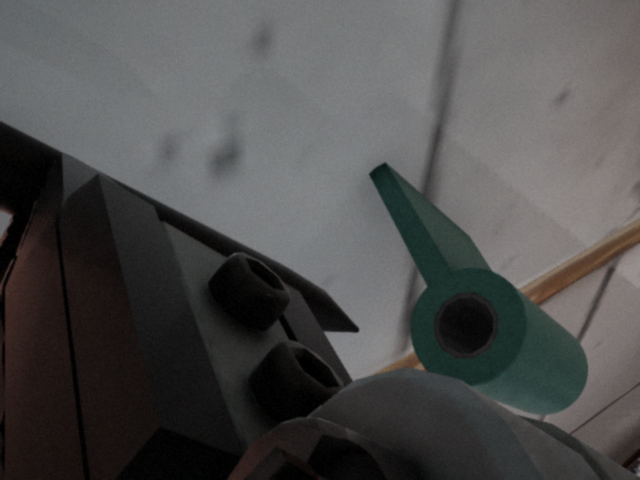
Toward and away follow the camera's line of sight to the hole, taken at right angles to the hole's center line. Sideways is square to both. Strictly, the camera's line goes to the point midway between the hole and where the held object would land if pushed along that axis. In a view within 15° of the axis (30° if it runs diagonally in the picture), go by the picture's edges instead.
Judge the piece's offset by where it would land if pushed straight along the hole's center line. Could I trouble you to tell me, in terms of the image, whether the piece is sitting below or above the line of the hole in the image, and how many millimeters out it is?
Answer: Below, 10.1 mm
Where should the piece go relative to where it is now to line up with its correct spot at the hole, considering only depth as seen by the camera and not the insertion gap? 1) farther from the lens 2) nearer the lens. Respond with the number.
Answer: 2
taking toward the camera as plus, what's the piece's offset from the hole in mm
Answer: -6.2 mm
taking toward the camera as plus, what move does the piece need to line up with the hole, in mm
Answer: +6.2 mm
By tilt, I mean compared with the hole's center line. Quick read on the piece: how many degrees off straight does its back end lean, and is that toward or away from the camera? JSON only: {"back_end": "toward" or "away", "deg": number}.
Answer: {"back_end": "away", "deg": 8.4}
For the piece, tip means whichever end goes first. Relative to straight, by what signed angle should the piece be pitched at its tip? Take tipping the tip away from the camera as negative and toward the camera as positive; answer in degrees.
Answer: -8.4°
